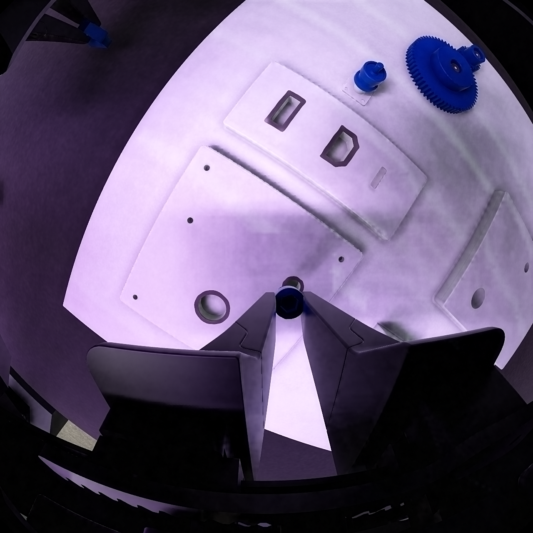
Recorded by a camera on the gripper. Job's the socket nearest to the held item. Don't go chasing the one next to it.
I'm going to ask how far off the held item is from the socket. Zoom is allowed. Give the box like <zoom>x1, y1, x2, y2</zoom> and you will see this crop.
<zoom>240, 250, 340, 350</zoom>
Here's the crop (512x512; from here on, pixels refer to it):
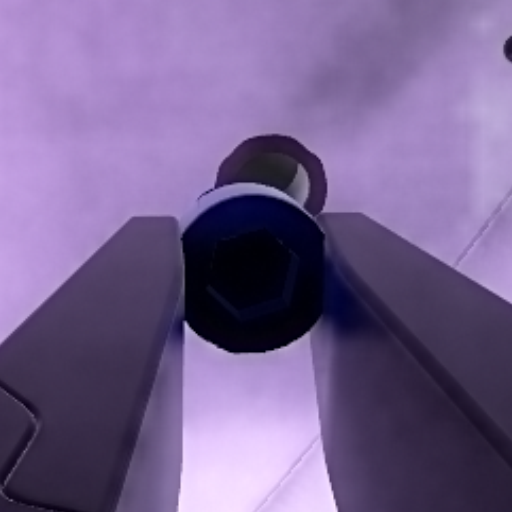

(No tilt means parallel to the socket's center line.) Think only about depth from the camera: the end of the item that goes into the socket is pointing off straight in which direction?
Away from the camera

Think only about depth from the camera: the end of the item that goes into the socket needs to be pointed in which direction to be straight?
Toward the camera

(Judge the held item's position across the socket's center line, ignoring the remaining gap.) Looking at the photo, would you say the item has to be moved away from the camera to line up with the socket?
Yes

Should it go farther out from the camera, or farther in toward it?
Farther out from the camera, 3 mm.
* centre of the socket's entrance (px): (271,190)
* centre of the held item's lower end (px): (227,225)
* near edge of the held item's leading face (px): (215,185)
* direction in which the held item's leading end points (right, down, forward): [0.00, -0.03, 1.00]
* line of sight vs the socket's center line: 20°
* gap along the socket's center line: 15 mm
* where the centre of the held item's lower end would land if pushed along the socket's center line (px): (216,177)
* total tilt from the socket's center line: 12°
